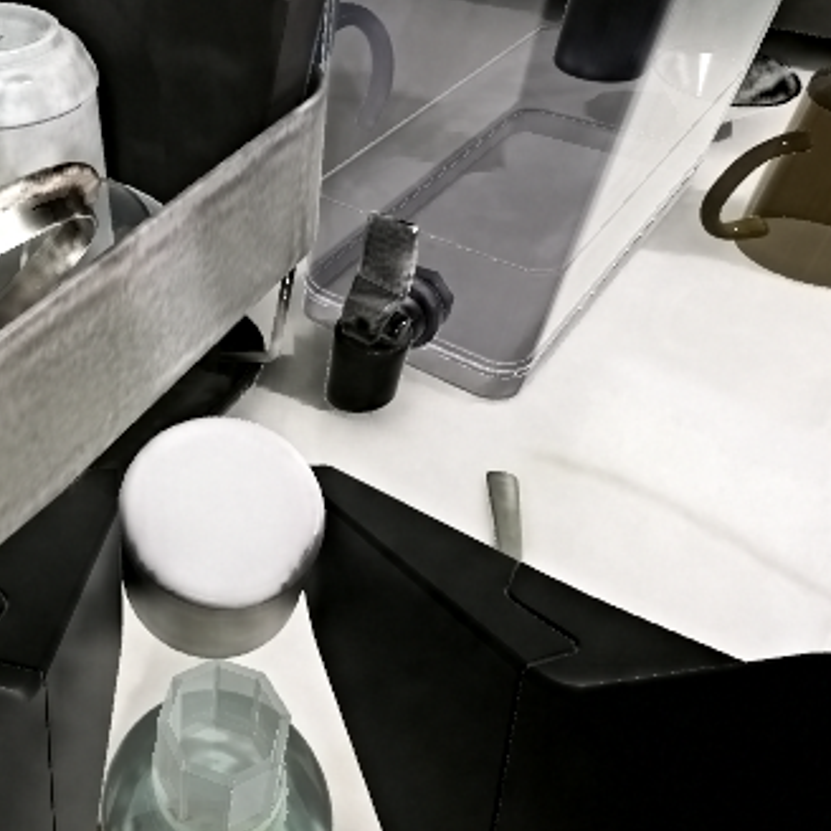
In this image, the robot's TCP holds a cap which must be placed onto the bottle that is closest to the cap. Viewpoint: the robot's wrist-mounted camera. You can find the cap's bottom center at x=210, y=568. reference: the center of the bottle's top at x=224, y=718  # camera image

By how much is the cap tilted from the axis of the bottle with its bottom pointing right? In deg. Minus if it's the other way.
-2

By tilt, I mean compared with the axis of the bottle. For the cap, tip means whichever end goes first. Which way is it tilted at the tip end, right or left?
left

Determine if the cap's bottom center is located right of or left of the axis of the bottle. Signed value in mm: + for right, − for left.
-3

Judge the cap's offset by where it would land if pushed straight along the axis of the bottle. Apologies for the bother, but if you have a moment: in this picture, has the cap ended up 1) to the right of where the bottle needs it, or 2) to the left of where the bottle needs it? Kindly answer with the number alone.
2

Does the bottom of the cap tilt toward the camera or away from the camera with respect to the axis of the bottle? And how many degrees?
Away, 17 degrees

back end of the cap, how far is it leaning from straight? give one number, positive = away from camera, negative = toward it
-17°

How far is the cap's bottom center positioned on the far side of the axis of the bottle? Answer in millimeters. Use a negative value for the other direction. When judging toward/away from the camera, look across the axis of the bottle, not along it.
10

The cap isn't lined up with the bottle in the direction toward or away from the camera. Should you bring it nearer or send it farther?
Nearer

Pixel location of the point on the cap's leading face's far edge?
x=218, y=487

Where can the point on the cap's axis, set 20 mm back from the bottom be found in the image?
x=220, y=507

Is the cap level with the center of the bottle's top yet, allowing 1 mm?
No

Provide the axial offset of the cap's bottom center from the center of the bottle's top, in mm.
19 mm

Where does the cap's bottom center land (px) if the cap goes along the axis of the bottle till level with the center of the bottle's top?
x=206, y=647
